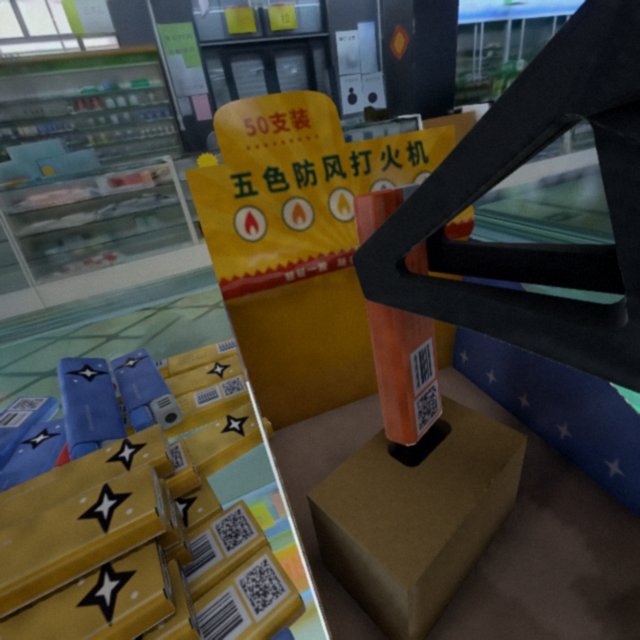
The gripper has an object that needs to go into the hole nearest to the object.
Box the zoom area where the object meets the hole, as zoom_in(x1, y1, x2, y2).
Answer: zoom_in(310, 260, 550, 500)
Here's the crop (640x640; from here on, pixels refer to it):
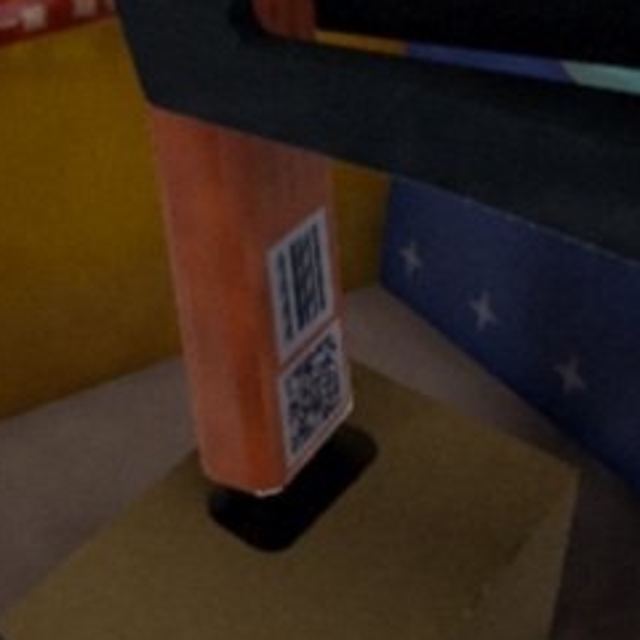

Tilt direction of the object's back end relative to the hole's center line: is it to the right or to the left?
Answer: left

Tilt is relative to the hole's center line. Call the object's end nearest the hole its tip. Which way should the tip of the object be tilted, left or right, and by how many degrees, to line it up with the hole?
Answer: Left, 5 degrees

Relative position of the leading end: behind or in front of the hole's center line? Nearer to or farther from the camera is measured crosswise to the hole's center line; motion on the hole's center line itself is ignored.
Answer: behind

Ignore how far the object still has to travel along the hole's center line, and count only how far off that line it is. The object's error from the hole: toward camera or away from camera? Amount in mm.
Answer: Away from camera, 3 mm.

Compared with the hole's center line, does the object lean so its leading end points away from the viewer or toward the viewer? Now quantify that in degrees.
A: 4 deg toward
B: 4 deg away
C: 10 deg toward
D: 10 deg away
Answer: C

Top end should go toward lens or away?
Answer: toward

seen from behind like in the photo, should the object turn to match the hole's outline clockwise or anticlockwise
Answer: clockwise

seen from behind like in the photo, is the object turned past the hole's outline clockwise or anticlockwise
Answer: anticlockwise
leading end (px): (279, 437)
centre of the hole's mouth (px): (293, 475)
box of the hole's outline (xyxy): [193, 402, 389, 563]
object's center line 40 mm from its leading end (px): (245, 162)
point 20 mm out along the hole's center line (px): (293, 363)
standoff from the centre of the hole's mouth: 0.4 cm
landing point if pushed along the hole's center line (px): (279, 460)
